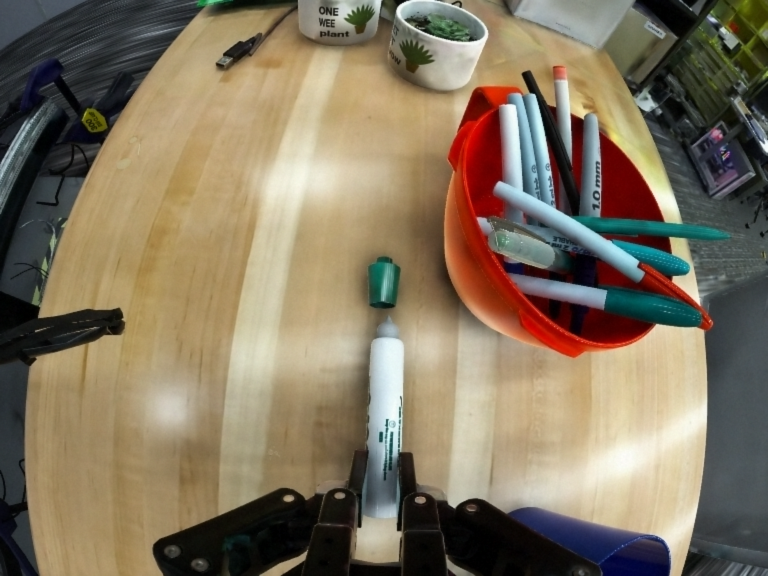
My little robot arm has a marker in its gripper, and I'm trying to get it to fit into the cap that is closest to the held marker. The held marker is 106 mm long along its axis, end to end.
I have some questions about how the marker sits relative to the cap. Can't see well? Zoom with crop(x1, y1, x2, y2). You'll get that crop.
crop(330, 260, 460, 390)
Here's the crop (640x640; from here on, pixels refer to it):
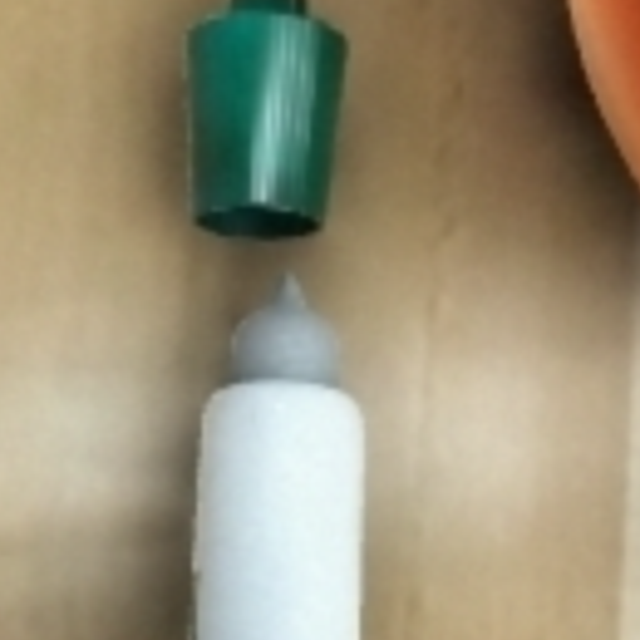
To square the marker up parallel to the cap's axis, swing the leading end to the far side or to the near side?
near side
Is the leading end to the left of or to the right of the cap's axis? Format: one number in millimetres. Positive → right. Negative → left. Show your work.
Leading end at (288, 274), cap at (258, 224)
Gap along the axis ≈ 5.7 mm
Pushed straight in, it lands at (290, 225)
Its miss has a component of 31.4 px right
Scale that way ≈ 8.9 px/mm
Offset = 31.4 / 8.9 = 3.5 mm
Final answer: +3.5
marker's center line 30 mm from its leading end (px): (278, 537)
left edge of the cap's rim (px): (196, 221)
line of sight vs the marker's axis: 68 degrees
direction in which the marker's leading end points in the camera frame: [0.04, -0.90, 0.44]
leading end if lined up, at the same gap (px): (256, 273)
